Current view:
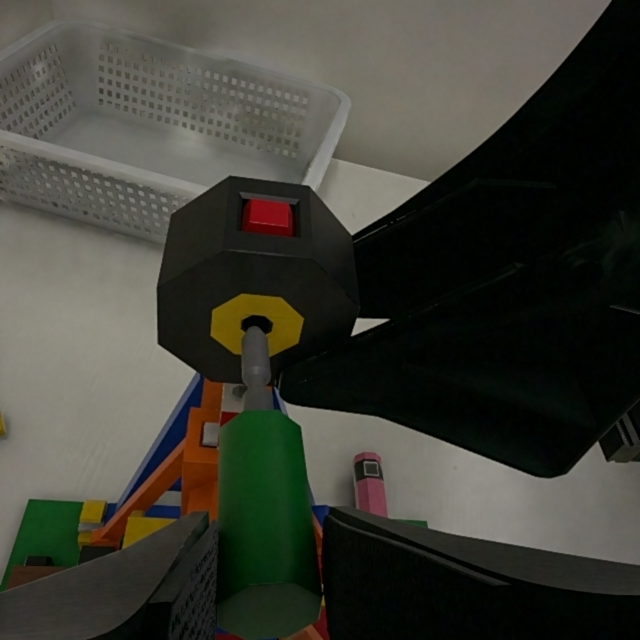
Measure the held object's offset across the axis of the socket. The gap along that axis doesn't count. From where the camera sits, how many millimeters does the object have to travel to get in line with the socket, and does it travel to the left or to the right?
0.6 mm, to the right
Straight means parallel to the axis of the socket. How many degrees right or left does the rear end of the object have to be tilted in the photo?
3° left.
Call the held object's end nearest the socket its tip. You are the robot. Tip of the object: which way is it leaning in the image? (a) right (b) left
b
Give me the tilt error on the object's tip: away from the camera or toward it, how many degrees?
Away from the camera, 11°
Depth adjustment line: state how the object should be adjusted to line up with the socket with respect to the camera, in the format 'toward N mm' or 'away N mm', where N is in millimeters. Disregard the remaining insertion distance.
away 6.6 mm
